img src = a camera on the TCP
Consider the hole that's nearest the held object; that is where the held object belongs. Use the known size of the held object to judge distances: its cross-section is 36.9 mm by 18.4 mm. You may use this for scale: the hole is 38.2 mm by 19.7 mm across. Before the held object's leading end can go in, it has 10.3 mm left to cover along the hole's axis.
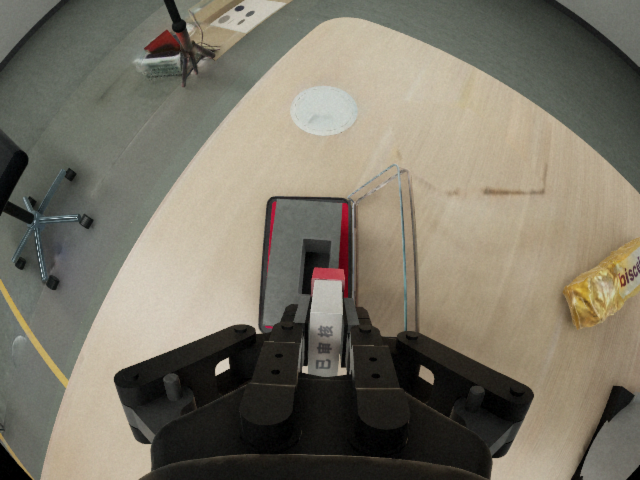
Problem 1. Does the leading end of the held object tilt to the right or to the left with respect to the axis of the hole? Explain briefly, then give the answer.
Leading end at (327, 296)
50 mm back along its center line: (325, 333)
If it were straight, that would be at (329, 286)
The difference has a component of 4.6 px to the left
At about 2.13 px/mm, that's 4.6 / 2.13 = 2.2 mm
Its top leans asin(2.2 / 50) = 3° that way, so its leading end points to the right
So: Right

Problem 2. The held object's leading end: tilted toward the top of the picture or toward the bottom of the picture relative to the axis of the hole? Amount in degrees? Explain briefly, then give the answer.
Leading end at (327, 296)
50 mm back along its center line: (325, 333)
If it were straight, that would be at (329, 286)
The difference has a component of 46.4 px toward the bottom of the picture
At about 2.11 px/mm, that's 46.4 / 2.11 = 22.0 mm
Its top leans asin(22.0 / 50) = 26° that way, so its leading end points toward the top of the picture
So: 26° up

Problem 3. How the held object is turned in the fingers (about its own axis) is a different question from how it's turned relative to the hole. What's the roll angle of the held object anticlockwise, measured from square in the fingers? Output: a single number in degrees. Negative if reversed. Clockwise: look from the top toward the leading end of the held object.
-1

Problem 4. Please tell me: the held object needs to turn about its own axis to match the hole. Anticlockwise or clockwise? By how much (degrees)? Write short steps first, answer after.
Across its leading end, its midline runs from (312, 295) to (341, 296)
Matched to the hole, that would run from (312, 294) to (341, 297)
So it's rolled about 1° anticlockwise
So: 1° clockwise

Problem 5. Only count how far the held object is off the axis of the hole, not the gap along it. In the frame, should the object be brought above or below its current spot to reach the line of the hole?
Above

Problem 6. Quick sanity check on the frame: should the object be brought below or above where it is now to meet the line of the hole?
Above
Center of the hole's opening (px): (315, 266)
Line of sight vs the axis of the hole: 11°
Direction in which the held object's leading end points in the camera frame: [0.04, -0.18, 0.98]
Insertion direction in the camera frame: [0.00, 0.27, 0.96]
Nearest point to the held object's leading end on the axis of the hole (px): (314, 263)
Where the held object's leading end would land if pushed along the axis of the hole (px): (326, 297)
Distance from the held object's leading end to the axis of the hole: 22.3 mm
